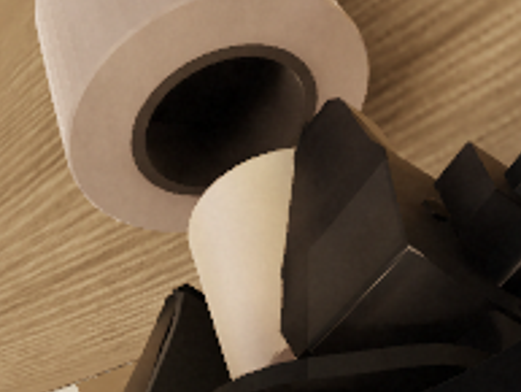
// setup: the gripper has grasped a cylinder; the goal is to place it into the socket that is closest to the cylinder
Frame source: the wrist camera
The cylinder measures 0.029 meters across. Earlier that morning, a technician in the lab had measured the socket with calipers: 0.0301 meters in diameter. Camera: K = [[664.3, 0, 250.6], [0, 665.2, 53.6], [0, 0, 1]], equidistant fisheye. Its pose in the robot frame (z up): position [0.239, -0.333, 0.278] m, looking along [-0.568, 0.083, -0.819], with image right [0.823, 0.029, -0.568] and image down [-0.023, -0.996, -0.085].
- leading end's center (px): (276, 216)
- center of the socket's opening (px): (227, 126)
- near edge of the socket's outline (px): (197, 70)
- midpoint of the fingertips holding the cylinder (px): (302, 252)
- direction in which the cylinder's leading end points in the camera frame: [-0.28, -0.52, 0.81]
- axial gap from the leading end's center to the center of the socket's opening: 20 mm
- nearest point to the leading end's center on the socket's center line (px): (272, 209)
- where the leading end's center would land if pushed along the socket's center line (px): (232, 134)
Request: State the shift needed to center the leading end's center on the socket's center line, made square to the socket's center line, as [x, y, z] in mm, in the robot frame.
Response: [0.3, 1.4, 1.9]
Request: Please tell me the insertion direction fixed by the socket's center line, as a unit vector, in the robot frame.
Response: [-0.71, 0.62, -0.34]
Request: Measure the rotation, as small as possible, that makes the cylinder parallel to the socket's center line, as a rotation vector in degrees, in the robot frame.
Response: [5, 5, -1]
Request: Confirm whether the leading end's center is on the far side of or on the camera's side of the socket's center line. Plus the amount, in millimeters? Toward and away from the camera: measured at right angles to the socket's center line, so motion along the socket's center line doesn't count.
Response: far side, 2 mm
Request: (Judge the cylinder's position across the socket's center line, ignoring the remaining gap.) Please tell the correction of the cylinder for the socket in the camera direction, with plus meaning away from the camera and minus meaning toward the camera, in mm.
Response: -2 mm
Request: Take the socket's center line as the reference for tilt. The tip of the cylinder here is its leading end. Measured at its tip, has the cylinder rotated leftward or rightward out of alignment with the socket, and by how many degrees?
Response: Rightward, 3.3°
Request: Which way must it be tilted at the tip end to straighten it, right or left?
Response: left
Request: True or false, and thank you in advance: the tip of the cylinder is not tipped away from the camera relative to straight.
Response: False
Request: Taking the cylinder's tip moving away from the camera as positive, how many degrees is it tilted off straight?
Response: 6.4°
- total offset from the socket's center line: 2 mm
